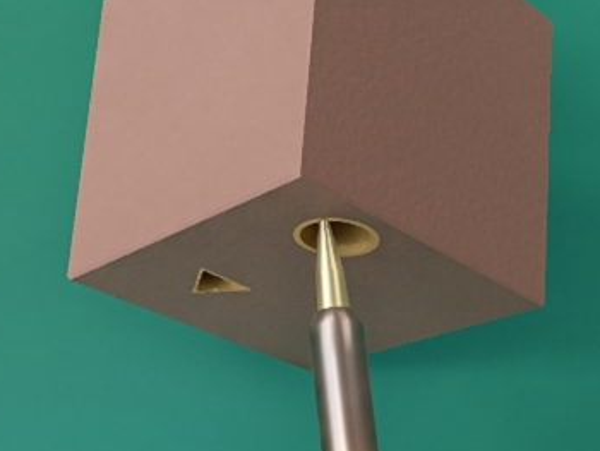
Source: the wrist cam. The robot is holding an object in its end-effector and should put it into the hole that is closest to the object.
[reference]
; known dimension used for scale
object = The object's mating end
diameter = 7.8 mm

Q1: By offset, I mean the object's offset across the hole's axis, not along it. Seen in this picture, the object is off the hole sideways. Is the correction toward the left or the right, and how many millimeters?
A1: Toward the right, 2 mm

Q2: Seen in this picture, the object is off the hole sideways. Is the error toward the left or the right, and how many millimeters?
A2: Toward the left, 2 mm

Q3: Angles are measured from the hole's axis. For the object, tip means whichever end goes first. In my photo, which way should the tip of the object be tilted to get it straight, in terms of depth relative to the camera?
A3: Away from the camera

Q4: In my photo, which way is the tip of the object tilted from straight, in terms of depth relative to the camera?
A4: Toward the camera

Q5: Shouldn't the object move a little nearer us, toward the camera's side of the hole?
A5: No

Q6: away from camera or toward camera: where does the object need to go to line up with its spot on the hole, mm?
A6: away from camera, 7 mm

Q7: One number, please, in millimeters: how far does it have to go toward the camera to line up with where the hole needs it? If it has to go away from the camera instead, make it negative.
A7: -7 mm

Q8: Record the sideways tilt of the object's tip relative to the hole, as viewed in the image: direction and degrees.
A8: Left, 10°

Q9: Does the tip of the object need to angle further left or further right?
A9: Further right
